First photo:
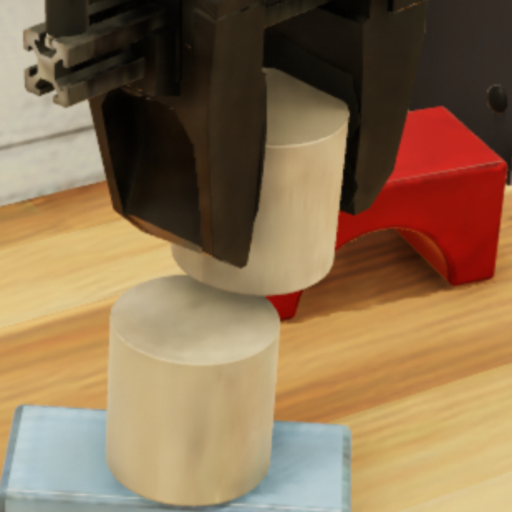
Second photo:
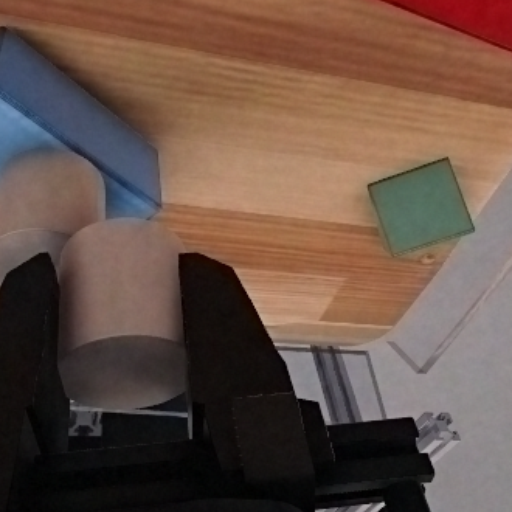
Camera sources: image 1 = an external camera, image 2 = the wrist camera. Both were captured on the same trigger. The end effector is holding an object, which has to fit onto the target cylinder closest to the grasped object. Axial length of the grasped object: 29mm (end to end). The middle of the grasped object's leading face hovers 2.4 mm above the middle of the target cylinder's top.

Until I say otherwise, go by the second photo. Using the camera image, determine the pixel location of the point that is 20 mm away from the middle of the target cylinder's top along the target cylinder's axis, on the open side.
(34, 346)
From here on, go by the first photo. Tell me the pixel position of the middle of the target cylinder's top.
(195, 316)
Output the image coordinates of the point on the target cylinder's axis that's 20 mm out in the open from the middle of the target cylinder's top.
(201, 212)
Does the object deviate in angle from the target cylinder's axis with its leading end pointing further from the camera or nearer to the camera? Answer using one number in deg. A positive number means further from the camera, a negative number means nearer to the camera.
1
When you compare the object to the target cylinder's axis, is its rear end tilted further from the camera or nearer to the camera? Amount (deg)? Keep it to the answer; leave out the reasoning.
Nearer, 1°
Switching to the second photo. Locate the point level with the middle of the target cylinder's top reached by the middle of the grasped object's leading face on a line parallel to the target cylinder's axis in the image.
(124, 251)
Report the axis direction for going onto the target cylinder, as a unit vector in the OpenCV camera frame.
[-0.11, -0.69, 0.72]
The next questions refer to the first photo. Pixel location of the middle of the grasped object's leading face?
(252, 254)
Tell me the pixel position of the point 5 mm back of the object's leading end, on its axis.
(254, 229)
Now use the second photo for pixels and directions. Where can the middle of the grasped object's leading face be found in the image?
(124, 259)
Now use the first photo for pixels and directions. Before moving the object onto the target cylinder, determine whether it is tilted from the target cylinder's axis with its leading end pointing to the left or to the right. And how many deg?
Left, 1°
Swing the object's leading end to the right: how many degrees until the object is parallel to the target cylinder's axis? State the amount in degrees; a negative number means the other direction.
1
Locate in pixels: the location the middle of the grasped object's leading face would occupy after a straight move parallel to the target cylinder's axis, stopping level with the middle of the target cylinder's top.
(251, 265)
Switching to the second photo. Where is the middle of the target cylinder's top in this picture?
(42, 272)
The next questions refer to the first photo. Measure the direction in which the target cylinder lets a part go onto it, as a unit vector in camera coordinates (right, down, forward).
[-0.07, 0.86, 0.51]
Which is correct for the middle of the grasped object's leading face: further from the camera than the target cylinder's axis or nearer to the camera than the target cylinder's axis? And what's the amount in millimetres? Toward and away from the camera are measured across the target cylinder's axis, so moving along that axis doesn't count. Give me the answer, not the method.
Further, 17.9 mm
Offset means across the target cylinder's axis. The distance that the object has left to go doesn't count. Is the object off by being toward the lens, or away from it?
Away from the lens, 17.9 mm.
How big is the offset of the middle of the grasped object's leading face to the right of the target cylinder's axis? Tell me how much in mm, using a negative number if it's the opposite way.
9.0
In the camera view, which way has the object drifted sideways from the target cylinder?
To the right
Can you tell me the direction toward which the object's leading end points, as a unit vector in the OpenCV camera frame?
[-0.09, 0.85, 0.52]
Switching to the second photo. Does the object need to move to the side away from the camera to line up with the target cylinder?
Yes
